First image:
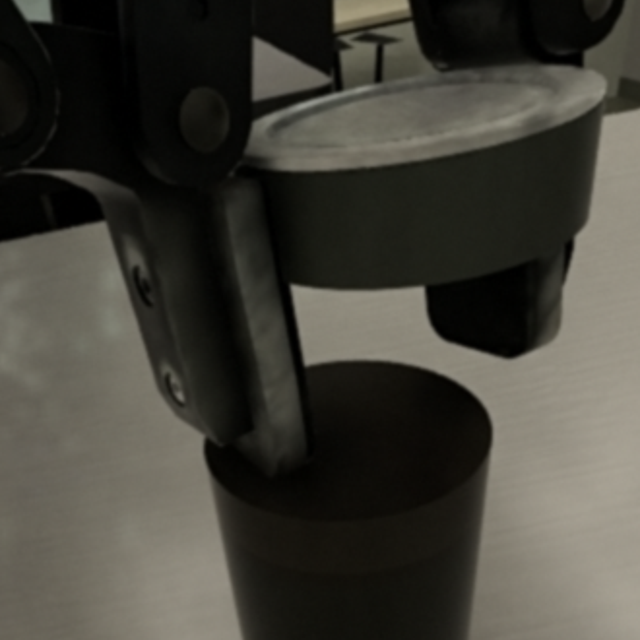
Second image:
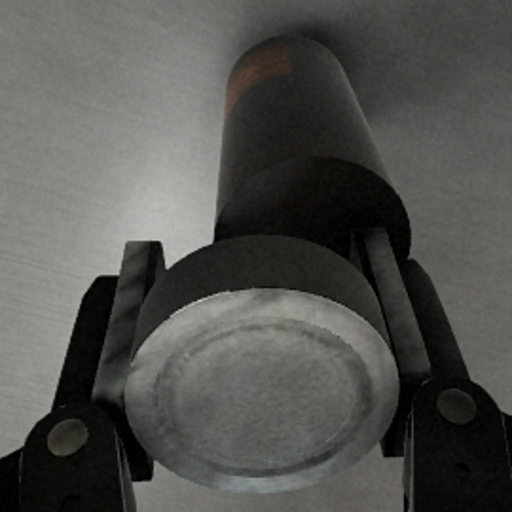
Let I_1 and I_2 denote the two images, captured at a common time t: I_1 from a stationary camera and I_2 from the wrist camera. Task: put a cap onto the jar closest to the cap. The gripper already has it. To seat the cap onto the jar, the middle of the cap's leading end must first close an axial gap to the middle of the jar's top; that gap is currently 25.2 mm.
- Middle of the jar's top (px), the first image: (341, 429)
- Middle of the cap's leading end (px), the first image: (406, 225)
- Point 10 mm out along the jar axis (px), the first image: (338, 366)
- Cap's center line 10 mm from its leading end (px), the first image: (405, 136)
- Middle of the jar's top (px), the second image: (312, 246)
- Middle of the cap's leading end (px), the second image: (260, 336)
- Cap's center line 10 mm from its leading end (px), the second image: (262, 386)
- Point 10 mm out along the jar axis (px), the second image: (318, 276)
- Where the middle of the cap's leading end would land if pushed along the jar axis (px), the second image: (257, 248)
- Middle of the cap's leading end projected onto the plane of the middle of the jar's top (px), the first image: (403, 400)

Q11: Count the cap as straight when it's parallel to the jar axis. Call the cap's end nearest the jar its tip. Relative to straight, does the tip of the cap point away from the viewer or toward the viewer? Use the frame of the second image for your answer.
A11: toward

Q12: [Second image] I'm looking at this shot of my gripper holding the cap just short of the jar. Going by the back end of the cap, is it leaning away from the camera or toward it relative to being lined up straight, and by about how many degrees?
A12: Away from the camera, 3°

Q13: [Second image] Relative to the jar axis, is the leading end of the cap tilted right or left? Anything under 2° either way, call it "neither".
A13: neither

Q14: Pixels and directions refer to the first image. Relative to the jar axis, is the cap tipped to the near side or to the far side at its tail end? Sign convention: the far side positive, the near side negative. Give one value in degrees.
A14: 2

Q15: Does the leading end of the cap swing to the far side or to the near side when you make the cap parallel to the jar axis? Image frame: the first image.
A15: Far side
